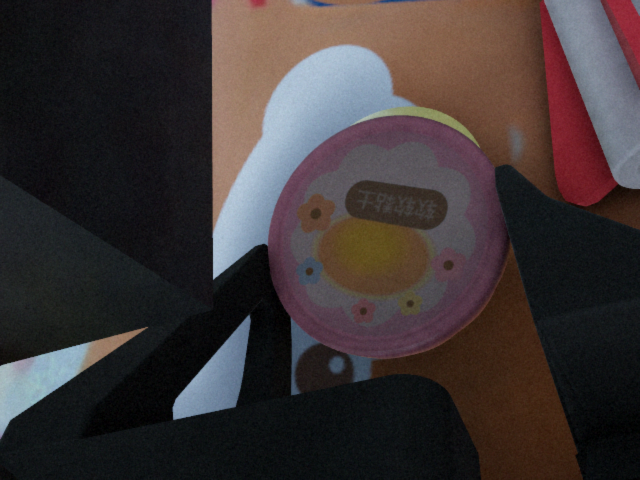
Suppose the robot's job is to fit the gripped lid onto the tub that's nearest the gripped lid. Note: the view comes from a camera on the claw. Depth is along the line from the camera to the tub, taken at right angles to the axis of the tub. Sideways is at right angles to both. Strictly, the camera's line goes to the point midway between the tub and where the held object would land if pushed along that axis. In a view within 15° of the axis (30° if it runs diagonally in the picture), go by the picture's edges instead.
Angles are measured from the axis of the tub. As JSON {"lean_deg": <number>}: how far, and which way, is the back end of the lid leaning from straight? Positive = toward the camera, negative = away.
{"lean_deg": 3.8}

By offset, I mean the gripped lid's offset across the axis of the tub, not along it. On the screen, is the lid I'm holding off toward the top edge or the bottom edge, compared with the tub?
bottom

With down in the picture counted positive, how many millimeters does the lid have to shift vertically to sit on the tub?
-7.3 mm

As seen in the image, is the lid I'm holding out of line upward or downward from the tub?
downward

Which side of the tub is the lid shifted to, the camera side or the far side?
The camera side, 12.9 mm.

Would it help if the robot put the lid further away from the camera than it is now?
Yes

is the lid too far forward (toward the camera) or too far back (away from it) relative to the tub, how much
too far forward, 12.9 mm
